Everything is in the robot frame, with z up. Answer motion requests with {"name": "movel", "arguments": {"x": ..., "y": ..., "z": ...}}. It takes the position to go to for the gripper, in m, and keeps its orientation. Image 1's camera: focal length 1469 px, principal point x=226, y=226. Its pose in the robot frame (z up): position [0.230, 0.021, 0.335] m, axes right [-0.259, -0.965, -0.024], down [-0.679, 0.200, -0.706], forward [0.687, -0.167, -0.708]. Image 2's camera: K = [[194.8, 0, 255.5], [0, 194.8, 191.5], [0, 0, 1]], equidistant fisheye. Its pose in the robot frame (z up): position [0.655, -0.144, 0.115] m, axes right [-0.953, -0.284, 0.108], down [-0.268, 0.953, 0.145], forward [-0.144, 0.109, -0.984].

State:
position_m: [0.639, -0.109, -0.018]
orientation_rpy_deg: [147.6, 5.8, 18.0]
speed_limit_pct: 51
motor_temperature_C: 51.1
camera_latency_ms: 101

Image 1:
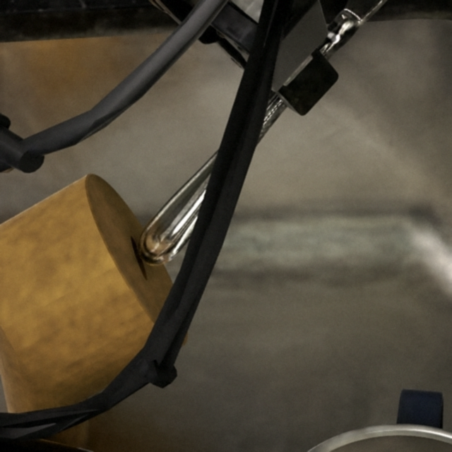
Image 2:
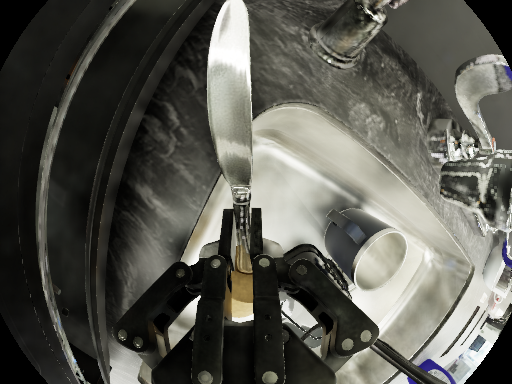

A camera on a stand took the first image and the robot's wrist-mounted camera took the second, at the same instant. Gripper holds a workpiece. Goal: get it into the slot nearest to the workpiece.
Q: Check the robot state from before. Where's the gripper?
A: [0.639, -0.109, -0.018]
